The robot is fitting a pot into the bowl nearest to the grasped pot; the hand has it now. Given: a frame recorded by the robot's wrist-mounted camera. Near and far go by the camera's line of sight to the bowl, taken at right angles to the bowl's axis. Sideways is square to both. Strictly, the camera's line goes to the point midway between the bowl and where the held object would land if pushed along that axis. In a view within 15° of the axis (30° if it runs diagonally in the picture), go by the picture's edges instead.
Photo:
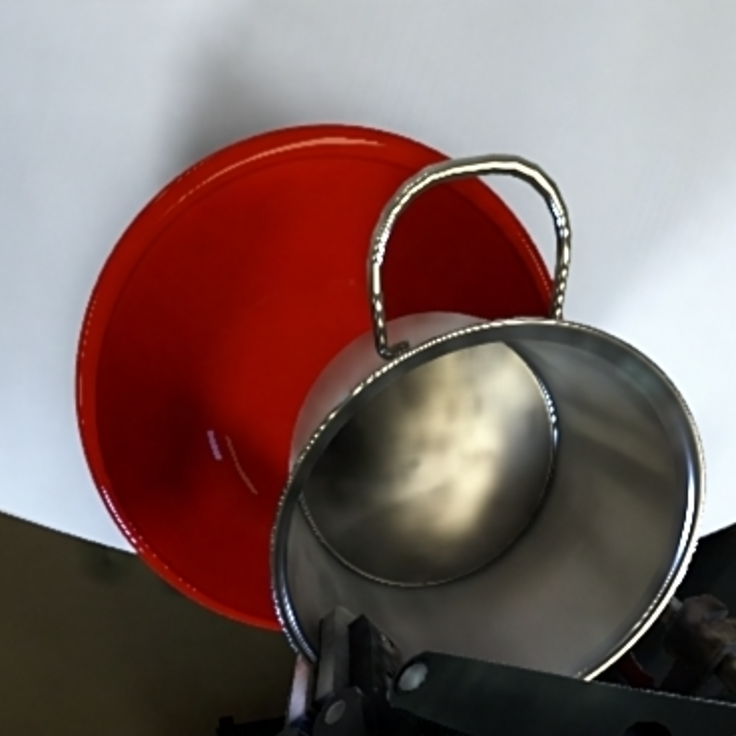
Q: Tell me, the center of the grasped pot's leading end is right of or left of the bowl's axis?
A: right
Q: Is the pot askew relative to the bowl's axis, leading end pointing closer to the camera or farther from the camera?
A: farther
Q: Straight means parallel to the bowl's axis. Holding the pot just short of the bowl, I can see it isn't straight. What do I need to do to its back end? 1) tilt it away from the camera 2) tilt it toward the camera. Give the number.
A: 1
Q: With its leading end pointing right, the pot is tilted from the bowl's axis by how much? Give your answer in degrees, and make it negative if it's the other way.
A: +2.6
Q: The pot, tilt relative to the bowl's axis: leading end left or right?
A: right
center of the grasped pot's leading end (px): (428, 473)
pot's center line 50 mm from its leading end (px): (470, 539)
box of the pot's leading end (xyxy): [291, 314, 557, 588]
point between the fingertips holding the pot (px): (345, 636)
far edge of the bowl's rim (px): (441, 591)
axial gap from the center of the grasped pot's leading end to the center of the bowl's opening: 15 mm
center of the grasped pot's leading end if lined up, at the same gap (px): (365, 486)
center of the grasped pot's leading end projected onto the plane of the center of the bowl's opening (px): (414, 454)
